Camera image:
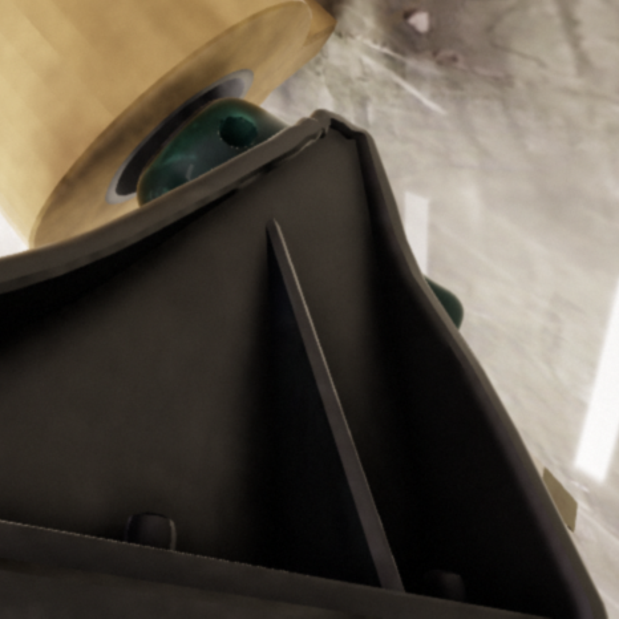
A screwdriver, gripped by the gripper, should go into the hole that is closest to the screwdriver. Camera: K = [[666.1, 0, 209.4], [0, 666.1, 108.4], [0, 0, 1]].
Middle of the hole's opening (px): [182, 138]
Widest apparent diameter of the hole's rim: 170 px
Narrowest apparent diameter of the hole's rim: 40 px
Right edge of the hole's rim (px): [244, 82]
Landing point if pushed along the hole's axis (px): [166, 127]
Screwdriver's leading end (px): [175, 137]
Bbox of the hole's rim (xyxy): [115, 78, 244, 195]
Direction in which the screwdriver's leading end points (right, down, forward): [-0.72, -0.68, 0.15]
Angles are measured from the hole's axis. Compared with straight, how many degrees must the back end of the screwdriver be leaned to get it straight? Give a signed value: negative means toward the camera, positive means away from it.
-5.0°
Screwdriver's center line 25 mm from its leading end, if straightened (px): [262, 235]
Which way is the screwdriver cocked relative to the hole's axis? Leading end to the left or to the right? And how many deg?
4.3 degrees left
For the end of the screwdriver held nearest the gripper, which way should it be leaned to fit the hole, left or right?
left
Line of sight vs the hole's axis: 76.5 degrees
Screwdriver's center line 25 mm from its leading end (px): [270, 227]
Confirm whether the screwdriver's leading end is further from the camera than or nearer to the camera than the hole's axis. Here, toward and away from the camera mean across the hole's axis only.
Nearer
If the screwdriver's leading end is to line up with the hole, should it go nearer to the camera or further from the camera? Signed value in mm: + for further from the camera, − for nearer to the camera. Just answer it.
+16.0
